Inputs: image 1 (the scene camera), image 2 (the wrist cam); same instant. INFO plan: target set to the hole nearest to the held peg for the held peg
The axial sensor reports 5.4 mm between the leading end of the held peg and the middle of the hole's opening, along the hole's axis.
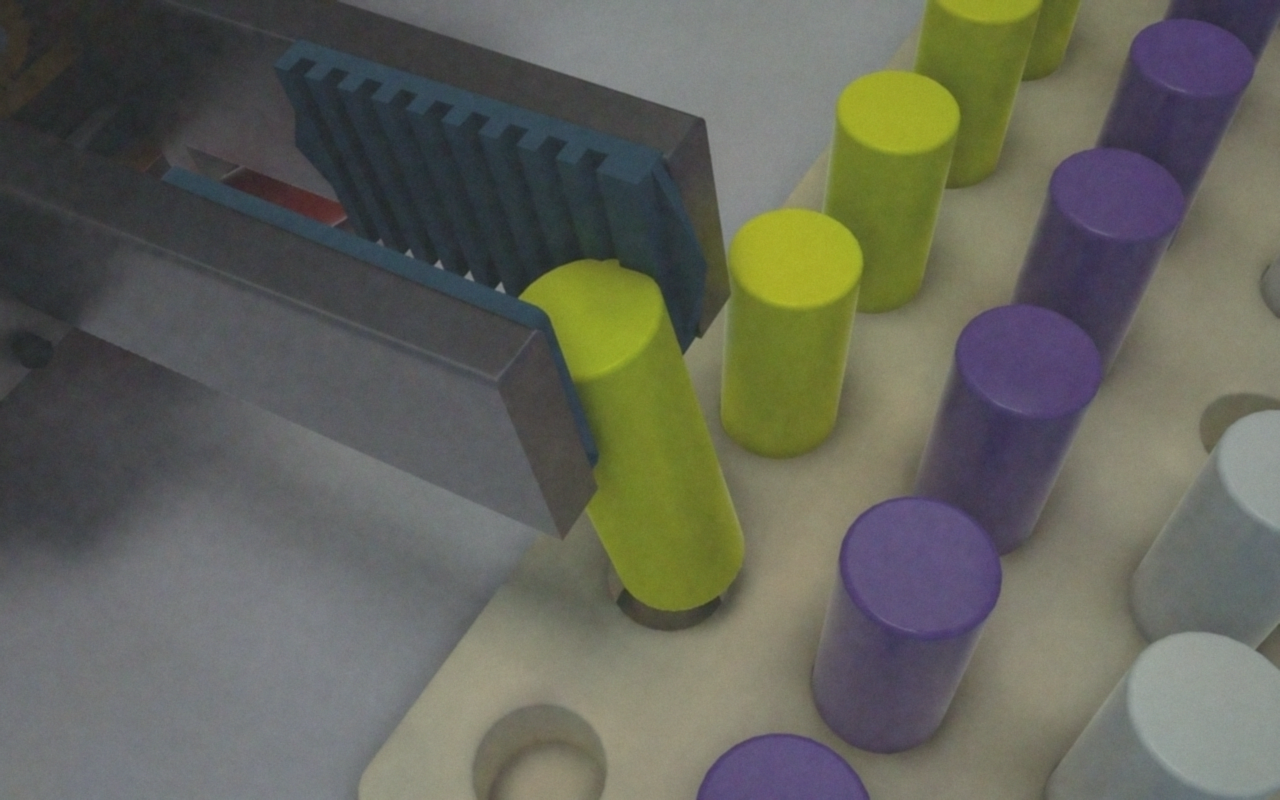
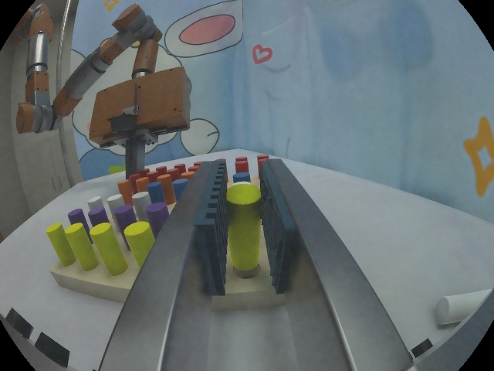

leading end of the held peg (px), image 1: (681, 554)
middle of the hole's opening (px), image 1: (668, 573)
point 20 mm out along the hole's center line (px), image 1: (667, 481)
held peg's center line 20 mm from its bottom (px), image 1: (637, 450)
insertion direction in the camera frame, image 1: [0.03, 0.58, 0.81]
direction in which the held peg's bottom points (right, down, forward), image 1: [0.24, 0.61, 0.76]
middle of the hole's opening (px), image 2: (246, 268)
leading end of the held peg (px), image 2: (245, 259)
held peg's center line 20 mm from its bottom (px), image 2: (244, 231)
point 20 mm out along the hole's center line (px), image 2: (242, 237)
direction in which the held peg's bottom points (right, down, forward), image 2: [0.01, 0.86, 0.51]
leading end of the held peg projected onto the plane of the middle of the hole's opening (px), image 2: (246, 267)
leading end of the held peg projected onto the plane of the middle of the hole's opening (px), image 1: (681, 577)
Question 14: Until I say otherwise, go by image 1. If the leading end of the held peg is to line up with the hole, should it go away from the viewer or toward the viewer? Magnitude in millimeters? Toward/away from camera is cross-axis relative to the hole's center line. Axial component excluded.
1 mm away
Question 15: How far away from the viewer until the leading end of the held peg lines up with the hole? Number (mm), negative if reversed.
1
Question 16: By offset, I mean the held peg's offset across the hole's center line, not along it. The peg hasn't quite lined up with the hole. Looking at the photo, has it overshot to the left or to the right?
It has overshot to the right.
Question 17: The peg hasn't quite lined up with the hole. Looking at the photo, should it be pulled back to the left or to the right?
It should be pulled back to the left.
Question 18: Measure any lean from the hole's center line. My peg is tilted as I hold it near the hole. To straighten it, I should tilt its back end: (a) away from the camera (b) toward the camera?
b
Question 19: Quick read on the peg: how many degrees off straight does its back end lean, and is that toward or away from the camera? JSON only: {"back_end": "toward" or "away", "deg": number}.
{"back_end": "away", "deg": 3}
